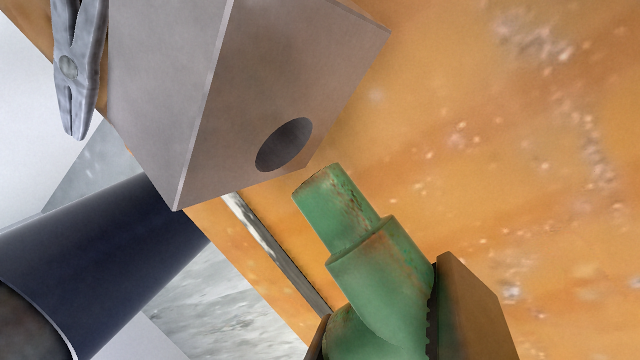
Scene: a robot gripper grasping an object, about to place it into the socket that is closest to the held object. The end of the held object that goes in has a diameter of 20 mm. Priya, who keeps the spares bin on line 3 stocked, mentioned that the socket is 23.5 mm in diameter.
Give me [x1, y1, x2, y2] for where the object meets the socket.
[210, 10, 560, 360]
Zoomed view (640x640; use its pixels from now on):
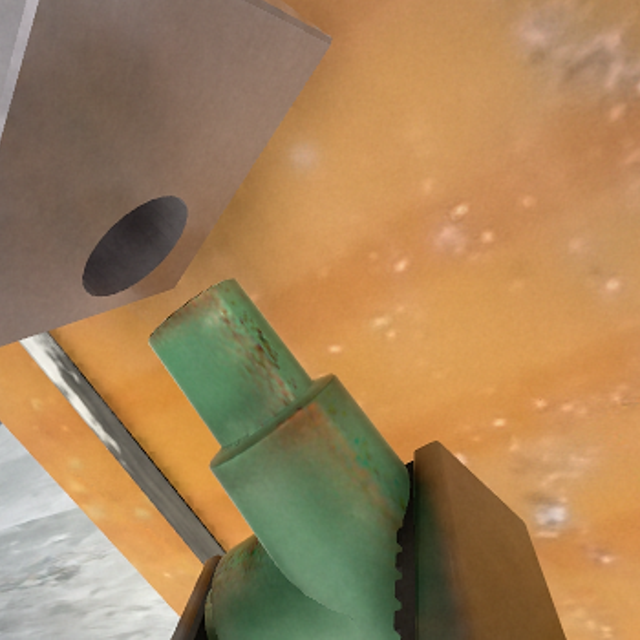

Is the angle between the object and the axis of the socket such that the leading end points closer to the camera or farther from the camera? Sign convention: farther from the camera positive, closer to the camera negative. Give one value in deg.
-6

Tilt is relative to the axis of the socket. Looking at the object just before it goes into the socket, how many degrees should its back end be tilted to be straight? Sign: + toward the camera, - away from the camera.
+6°

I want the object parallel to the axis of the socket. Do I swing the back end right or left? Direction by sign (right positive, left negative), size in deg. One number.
6

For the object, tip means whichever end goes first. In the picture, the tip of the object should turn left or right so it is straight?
left

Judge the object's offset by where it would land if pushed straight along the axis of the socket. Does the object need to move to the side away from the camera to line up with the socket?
No

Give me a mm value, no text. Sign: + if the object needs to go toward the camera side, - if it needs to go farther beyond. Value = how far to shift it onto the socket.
7
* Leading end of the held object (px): x=191, y=309
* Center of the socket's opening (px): x=137, y=249
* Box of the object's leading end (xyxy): [146, 276, 234, 342]
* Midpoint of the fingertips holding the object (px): x=339, y=541
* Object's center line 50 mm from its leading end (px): x=366, y=546
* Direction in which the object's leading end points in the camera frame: [-0.59, -0.79, 0.16]

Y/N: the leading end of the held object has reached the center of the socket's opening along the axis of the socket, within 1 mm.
No
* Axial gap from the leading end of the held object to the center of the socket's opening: 13 mm
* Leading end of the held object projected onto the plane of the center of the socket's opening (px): x=146, y=261
